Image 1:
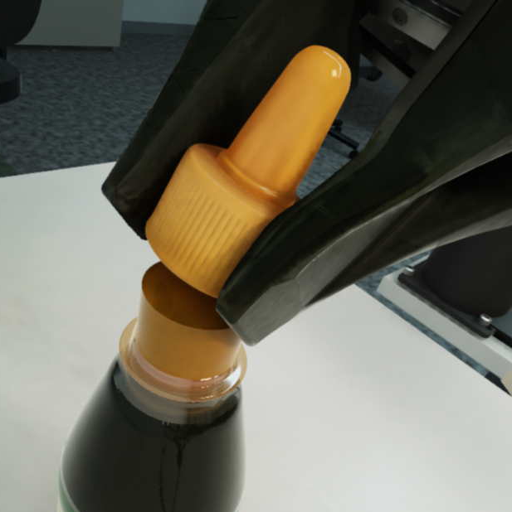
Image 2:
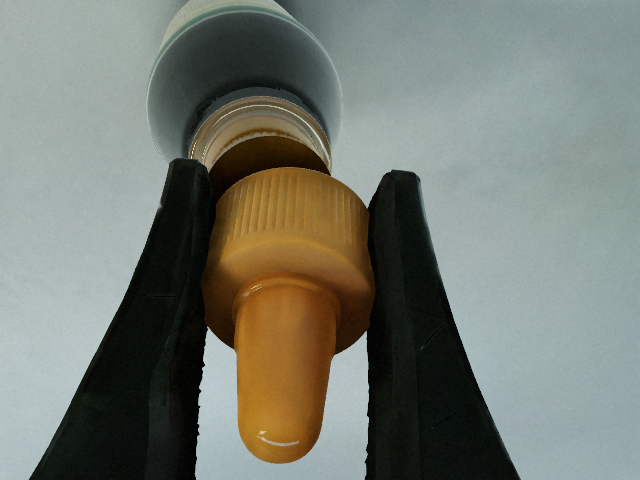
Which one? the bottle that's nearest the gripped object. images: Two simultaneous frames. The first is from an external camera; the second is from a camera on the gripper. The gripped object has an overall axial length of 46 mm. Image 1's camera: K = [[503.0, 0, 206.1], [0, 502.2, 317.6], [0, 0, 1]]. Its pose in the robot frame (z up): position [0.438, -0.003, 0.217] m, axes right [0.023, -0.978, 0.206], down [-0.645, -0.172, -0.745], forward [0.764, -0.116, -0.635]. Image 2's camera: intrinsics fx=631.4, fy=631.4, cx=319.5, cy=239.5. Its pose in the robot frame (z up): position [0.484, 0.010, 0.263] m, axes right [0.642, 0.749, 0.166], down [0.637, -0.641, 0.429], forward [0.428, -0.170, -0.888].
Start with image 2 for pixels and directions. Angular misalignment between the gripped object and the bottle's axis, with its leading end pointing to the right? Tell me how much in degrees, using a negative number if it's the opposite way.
12
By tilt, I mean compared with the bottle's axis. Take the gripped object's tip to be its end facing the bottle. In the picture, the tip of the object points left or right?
right
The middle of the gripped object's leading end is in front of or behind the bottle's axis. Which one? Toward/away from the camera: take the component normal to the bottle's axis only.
Behind
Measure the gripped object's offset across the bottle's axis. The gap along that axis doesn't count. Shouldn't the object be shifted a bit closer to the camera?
Yes
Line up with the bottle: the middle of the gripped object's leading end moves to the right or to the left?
Left
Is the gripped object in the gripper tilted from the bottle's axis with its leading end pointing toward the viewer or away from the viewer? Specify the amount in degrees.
Toward, 12°
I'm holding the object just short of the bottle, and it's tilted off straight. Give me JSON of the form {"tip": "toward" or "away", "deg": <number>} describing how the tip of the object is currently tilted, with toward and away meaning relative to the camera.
{"tip": "toward", "deg": 12}
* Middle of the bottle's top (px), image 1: (199, 290)
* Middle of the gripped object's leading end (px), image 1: (208, 257)
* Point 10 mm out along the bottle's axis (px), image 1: (209, 252)
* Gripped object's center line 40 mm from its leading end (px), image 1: (313, 86)
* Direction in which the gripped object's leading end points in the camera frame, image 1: [-0.47, 0.71, 0.52]
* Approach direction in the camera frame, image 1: [-0.21, 0.74, 0.63]
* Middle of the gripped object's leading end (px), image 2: (291, 234)
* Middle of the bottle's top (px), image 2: (269, 200)
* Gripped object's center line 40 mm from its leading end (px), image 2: (280, 414)
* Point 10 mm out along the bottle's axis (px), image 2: (275, 221)
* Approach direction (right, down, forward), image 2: [-0.17, -0.43, 0.89]
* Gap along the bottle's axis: 4.5 mm
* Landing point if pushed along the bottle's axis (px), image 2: (288, 224)
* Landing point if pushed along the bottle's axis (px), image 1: (204, 273)
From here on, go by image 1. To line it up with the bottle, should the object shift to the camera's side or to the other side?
the camera's side
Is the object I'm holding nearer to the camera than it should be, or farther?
It's farther than it should be.
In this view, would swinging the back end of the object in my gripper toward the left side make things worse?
No
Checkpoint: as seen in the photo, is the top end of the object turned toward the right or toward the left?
right
